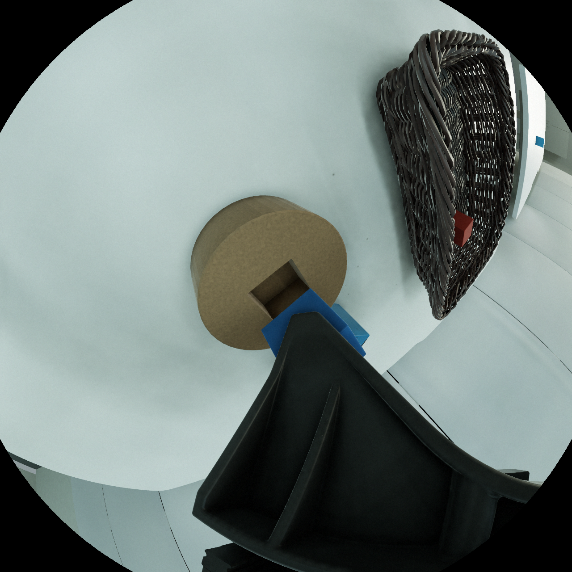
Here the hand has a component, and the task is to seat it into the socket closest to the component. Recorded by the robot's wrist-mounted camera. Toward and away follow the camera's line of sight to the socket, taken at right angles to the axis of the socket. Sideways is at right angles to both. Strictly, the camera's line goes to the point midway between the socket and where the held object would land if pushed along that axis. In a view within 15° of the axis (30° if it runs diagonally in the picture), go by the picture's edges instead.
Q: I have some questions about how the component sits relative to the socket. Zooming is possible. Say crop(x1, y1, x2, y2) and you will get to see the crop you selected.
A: crop(240, 210, 380, 350)
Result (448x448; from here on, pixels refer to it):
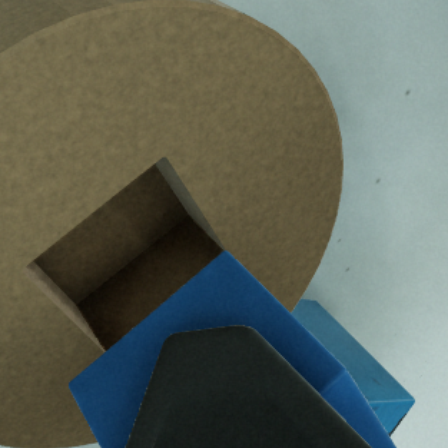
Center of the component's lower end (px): [193, 366]
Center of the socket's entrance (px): [134, 264]
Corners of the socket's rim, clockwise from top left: [21, 270], [165, 155], [231, 258], [108, 356]
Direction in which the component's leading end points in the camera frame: [-0.41, -0.47, 0.78]
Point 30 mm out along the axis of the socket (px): [220, 373]
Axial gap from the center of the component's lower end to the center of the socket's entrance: 26.5 mm
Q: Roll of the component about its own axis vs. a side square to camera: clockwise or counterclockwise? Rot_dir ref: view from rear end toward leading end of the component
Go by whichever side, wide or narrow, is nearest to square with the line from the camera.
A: Counterclockwise
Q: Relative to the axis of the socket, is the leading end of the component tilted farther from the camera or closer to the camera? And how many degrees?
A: 5° farther
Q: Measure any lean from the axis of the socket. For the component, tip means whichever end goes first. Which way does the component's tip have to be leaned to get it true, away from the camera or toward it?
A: Toward
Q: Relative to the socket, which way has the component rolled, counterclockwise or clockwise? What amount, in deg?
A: 2° counterclockwise
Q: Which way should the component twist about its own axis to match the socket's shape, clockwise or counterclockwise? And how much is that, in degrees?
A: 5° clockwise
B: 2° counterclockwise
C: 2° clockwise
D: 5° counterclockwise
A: C
